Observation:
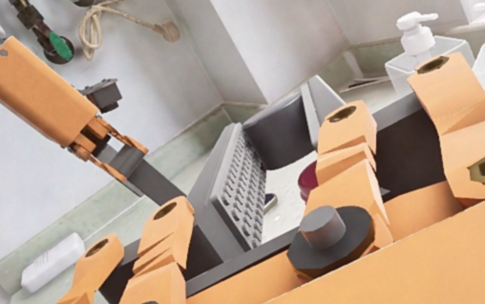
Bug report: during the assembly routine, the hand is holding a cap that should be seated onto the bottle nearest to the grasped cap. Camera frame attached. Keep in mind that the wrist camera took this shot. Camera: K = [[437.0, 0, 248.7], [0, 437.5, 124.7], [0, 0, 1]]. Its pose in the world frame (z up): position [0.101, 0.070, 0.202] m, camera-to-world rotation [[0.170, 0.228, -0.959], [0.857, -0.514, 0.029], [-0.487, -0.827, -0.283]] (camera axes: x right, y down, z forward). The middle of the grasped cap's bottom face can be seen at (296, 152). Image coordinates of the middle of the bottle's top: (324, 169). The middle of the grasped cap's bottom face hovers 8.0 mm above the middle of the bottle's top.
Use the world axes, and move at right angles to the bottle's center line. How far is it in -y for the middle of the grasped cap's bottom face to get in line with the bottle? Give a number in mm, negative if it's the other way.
-4.8

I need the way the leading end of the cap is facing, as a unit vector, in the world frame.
[0.18, -0.01, -0.98]

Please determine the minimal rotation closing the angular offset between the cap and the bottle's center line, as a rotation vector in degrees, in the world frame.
[1, 11, 0]

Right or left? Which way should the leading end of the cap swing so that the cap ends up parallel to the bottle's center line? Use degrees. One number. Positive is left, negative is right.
+1

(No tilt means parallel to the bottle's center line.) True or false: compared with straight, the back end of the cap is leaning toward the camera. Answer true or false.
false

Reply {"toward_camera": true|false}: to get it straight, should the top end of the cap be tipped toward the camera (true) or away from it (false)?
{"toward_camera": true}

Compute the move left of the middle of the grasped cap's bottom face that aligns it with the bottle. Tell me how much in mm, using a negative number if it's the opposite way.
-5.6

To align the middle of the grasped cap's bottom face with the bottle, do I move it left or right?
Right

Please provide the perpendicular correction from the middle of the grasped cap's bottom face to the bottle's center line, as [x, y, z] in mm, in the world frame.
[7.4, 4.8, 0.0]

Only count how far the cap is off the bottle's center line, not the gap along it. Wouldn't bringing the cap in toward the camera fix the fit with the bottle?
Yes
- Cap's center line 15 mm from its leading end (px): (276, 116)
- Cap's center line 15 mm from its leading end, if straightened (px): (277, 117)
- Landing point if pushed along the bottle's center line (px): (306, 169)
